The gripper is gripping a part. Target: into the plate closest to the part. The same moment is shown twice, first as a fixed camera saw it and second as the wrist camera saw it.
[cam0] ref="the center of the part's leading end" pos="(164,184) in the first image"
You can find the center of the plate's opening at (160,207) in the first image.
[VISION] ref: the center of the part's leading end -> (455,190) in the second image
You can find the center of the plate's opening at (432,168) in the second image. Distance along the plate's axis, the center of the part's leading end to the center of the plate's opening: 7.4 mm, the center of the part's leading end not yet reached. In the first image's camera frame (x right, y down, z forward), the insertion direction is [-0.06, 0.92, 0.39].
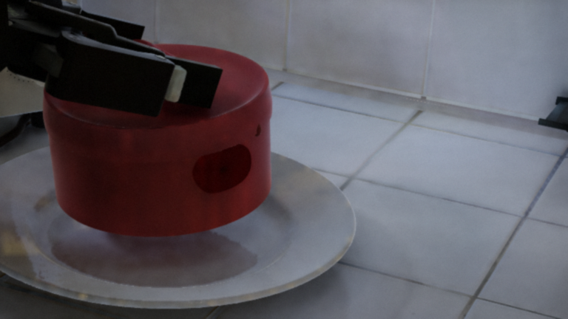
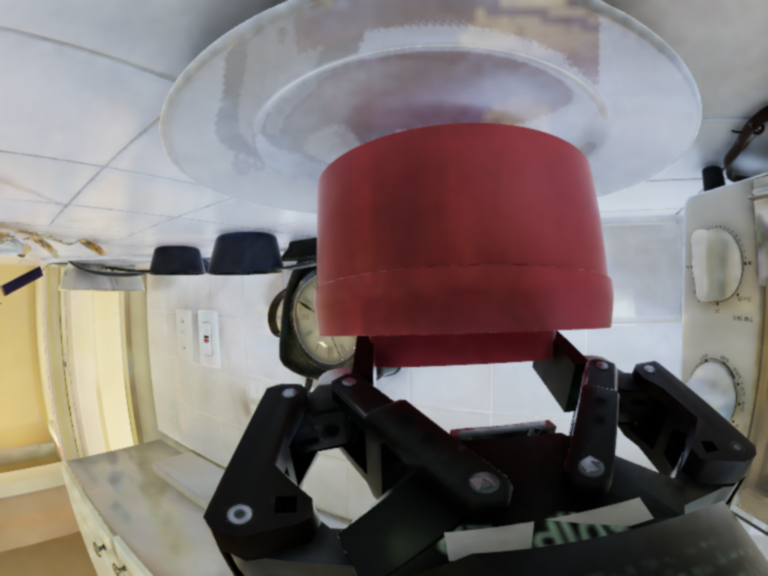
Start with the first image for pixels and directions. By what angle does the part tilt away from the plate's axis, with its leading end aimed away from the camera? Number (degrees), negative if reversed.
+3
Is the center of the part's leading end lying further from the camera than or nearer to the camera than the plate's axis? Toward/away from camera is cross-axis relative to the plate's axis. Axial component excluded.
Further
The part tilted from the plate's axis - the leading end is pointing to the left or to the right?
Right
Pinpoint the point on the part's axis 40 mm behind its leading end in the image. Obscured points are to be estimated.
(160,118)
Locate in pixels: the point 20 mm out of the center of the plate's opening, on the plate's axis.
(161,173)
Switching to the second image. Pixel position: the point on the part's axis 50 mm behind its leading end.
(461,306)
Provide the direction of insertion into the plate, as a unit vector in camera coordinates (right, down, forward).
[-0.02, -1.00, 0.01]
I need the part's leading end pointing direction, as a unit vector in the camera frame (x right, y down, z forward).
[-0.02, -0.99, 0.11]
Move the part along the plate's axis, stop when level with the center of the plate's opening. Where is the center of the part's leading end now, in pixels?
(454,174)
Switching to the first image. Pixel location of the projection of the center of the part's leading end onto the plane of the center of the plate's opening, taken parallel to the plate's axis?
(164,197)
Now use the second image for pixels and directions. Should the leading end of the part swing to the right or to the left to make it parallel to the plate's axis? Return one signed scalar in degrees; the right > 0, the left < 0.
+1
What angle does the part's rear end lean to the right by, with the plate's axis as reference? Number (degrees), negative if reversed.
+1
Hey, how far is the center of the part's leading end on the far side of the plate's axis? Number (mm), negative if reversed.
+10.2
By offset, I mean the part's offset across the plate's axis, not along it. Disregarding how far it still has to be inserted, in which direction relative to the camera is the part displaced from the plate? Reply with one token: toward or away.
away
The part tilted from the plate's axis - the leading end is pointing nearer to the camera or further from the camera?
Further
